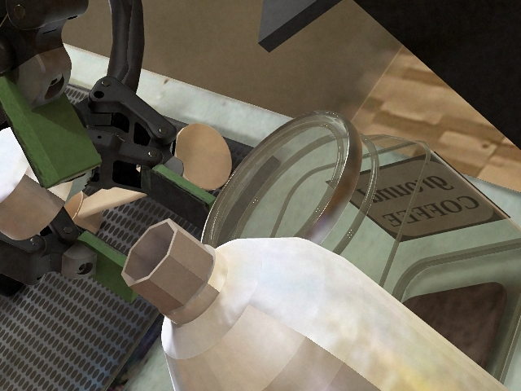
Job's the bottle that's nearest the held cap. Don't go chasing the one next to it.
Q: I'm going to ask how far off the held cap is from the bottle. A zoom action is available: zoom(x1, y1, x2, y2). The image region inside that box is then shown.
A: zoom(0, 80, 270, 350)
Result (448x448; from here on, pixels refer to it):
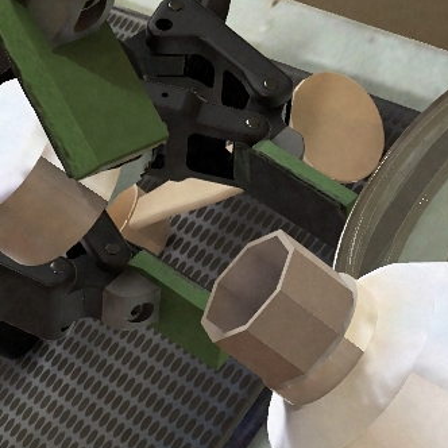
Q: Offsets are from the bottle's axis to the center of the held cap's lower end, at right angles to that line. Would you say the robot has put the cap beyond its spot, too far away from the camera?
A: Yes
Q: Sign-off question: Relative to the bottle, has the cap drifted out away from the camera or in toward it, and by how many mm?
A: Out away from the camera, 3 mm
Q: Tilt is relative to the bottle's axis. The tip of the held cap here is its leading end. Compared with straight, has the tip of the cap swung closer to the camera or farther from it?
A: farther
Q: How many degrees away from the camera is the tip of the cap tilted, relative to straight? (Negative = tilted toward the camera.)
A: 9.3°
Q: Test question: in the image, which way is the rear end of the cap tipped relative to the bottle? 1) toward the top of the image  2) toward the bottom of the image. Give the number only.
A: 2
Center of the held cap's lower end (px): (63, 193)
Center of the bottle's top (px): (246, 285)
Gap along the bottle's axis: 43 mm
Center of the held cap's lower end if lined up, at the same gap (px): (89, 168)
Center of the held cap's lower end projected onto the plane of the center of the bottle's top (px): (220, 308)
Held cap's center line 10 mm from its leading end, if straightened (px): (25, 165)
